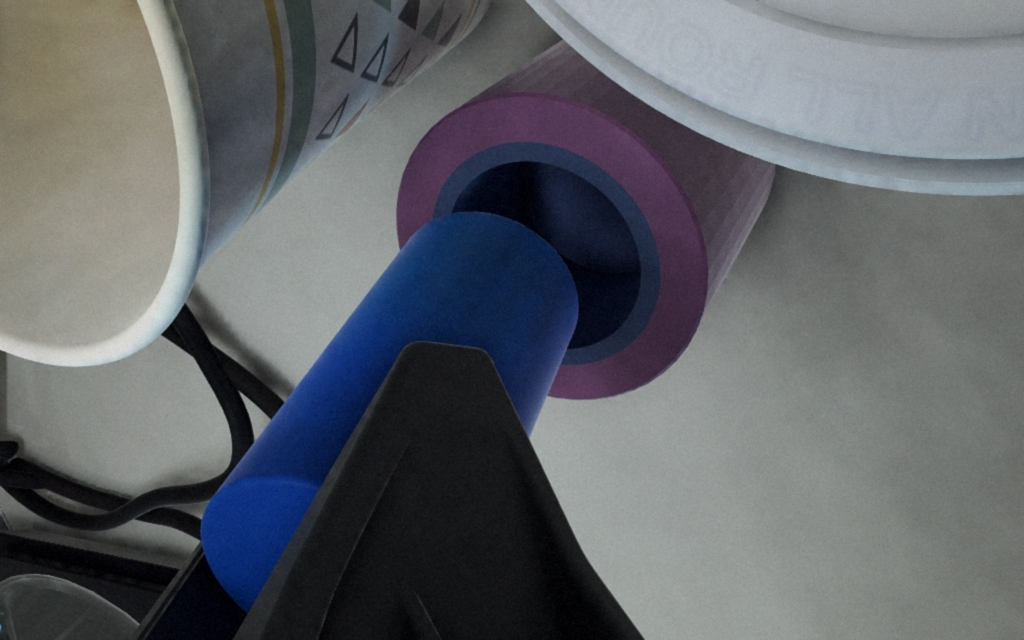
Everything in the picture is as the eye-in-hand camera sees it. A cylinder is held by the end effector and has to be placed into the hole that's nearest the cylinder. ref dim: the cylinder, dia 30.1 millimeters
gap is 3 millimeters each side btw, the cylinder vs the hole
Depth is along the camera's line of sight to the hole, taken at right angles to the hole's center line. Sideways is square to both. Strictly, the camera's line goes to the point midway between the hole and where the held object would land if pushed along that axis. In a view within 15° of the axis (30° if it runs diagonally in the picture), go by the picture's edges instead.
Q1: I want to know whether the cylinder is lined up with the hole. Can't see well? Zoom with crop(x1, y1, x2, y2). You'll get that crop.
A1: crop(360, 140, 770, 550)
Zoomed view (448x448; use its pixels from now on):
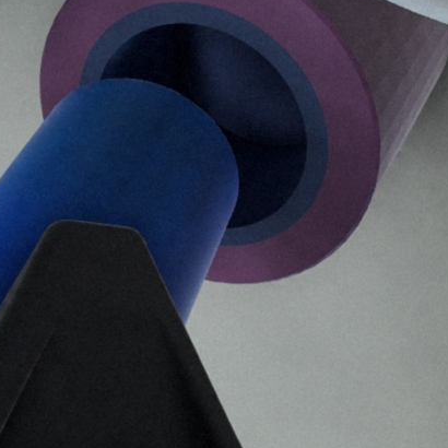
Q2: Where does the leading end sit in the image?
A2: (138, 168)
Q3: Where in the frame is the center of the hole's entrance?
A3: (197, 130)
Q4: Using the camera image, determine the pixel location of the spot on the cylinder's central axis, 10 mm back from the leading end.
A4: (117, 206)
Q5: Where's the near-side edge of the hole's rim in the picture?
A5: (266, 58)
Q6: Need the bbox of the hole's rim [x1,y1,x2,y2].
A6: [96, 24, 306, 228]
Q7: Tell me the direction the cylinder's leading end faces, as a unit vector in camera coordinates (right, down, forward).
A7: [0.27, -0.55, 0.79]
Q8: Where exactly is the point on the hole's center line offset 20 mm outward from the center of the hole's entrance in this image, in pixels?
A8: (142, 189)
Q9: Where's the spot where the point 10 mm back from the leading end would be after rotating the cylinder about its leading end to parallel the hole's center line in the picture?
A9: (107, 201)
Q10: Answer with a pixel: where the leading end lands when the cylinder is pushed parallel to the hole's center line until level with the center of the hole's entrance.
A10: (186, 119)
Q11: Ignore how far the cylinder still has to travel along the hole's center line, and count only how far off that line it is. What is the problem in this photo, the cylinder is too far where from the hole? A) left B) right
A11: A
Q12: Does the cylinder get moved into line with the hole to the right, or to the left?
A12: right
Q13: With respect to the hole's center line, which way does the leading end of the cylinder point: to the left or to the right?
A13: left
